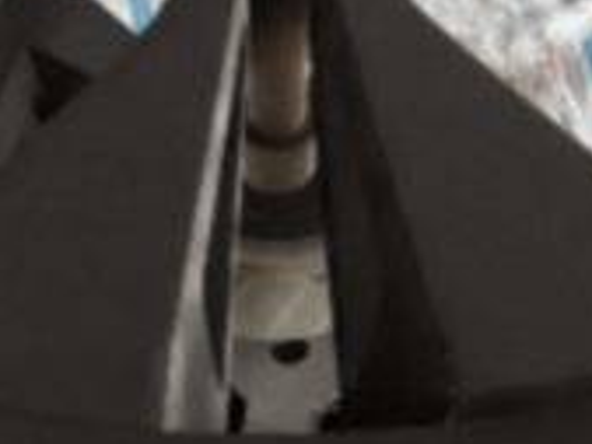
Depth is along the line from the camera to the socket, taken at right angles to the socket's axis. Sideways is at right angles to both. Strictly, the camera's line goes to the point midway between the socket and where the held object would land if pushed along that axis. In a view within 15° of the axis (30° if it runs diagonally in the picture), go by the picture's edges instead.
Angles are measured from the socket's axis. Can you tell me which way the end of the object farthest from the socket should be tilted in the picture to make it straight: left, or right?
Left
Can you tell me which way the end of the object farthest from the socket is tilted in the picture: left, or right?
Right
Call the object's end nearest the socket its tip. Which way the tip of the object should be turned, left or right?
It should be turned to the right.
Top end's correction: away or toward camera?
toward
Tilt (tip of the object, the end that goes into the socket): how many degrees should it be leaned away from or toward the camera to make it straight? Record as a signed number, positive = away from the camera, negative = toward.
5.0°
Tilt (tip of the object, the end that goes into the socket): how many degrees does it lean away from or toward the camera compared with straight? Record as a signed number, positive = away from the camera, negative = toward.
-5.0°
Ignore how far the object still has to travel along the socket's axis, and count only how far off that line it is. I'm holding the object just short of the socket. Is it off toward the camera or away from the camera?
It's off away from the camera.
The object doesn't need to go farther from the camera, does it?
No, it doesn't.
